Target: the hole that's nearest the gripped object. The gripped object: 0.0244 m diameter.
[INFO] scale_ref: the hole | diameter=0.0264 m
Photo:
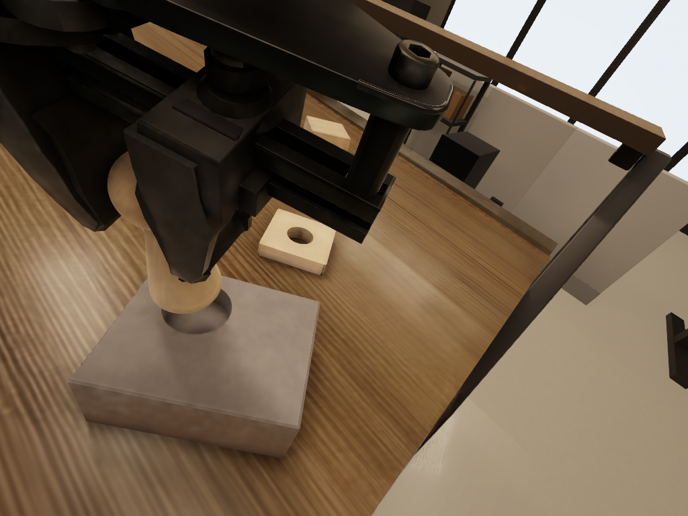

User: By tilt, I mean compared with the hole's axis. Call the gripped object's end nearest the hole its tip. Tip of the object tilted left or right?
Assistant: Right
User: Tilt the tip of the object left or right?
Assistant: Left
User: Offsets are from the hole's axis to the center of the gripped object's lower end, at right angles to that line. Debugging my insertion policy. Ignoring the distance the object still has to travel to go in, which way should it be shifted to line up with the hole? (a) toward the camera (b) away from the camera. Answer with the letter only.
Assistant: b
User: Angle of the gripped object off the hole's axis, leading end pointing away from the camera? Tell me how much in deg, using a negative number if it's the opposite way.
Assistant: 14
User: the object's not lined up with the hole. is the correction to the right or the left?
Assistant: to the right
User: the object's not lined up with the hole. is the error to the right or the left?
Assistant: to the left
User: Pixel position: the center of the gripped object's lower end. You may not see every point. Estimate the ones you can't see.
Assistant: (186, 283)
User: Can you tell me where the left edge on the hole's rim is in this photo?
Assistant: (161, 308)
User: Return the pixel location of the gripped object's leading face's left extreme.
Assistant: (149, 285)
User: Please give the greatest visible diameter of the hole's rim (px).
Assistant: 70 px
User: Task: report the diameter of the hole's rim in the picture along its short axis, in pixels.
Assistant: 51 px
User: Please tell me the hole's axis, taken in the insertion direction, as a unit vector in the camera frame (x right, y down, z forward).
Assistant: [-0.31, 0.71, 0.63]
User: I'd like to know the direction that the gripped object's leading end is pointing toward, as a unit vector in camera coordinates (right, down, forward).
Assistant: [-0.26, 0.52, 0.81]
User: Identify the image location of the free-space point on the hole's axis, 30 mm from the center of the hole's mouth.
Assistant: (200, 254)
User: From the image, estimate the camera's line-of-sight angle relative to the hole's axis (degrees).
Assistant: 38°
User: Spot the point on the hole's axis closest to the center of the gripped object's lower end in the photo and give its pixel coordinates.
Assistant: (199, 279)
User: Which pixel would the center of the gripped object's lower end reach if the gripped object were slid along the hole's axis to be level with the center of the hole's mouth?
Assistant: (186, 310)
